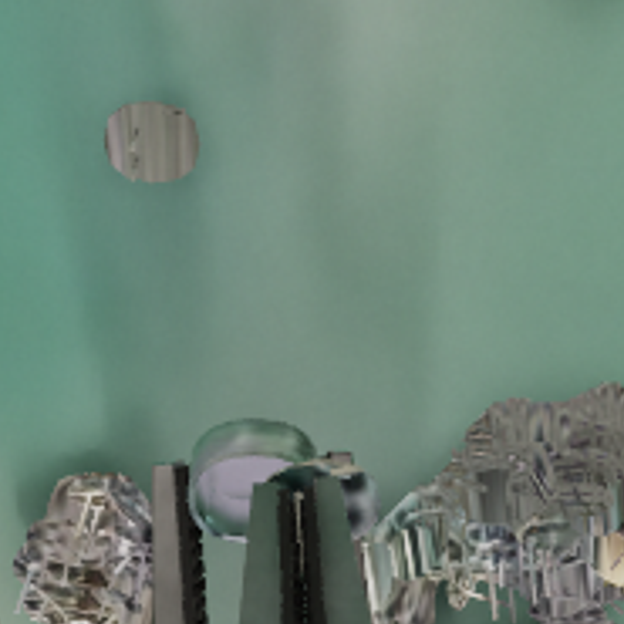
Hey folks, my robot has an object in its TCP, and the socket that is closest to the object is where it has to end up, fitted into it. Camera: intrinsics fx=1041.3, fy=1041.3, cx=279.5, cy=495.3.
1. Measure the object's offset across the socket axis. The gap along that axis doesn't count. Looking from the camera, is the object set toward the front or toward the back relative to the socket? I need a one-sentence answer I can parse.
It is set toward the front.
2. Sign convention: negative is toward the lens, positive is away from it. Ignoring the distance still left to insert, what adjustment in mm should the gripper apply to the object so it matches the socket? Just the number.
3.0
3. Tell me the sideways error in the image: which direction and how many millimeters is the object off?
Right, 12.7 mm
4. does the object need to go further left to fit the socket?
yes
